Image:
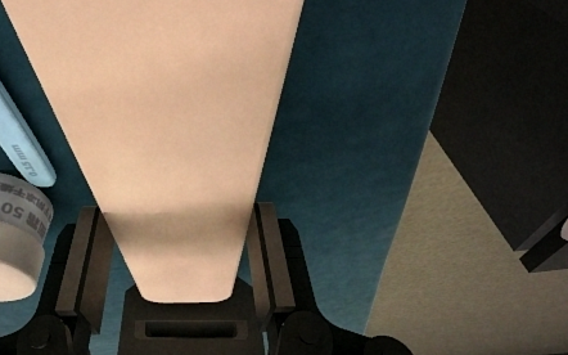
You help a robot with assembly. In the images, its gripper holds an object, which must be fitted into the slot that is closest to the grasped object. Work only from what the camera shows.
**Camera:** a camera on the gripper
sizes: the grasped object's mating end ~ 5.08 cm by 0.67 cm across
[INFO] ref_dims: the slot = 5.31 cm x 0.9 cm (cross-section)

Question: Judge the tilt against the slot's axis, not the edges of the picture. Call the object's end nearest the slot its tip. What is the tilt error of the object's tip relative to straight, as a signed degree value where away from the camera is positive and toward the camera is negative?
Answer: +4°
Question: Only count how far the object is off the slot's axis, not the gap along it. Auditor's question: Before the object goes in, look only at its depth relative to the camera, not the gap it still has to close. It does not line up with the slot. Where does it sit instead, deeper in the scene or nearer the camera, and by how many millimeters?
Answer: Deeper in the scene, 16.6 mm
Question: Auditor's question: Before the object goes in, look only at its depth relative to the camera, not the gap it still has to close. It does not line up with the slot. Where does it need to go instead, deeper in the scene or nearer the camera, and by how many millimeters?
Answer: Nearer the camera, 16.6 mm
